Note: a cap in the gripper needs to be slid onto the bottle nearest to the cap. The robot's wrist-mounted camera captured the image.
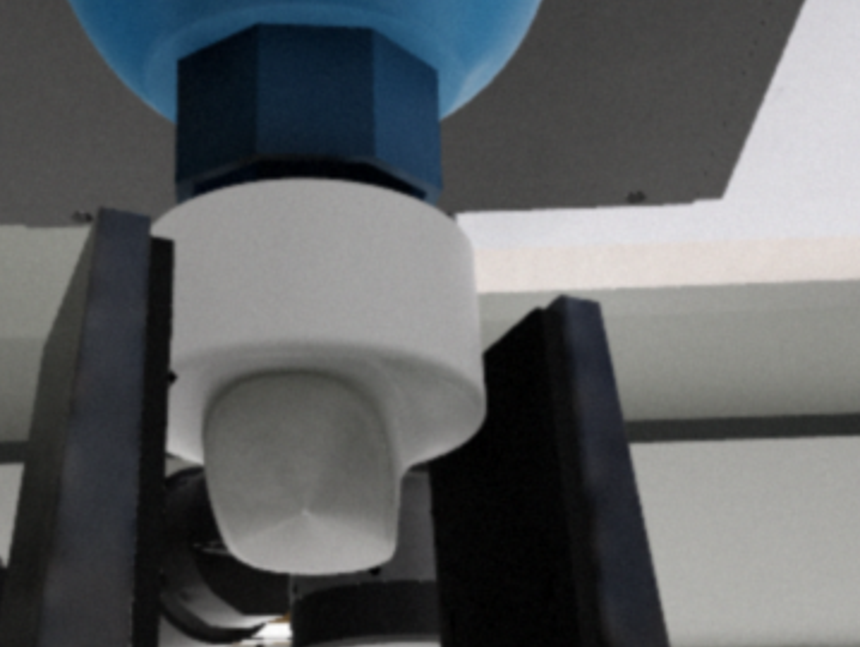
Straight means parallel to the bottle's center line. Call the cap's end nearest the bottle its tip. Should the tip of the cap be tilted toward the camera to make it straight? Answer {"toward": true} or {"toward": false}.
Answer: {"toward": true}
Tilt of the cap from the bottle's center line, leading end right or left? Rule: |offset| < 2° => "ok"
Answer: ok
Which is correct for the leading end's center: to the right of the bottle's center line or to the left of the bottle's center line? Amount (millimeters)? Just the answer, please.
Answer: 0.1 mm right
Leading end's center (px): (308, 265)
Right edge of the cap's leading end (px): (473, 267)
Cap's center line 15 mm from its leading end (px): (307, 413)
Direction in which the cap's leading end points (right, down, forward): [-0.01, -0.92, 0.40]
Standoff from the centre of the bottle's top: 5.9 mm
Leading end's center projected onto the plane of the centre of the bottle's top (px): (308, 208)
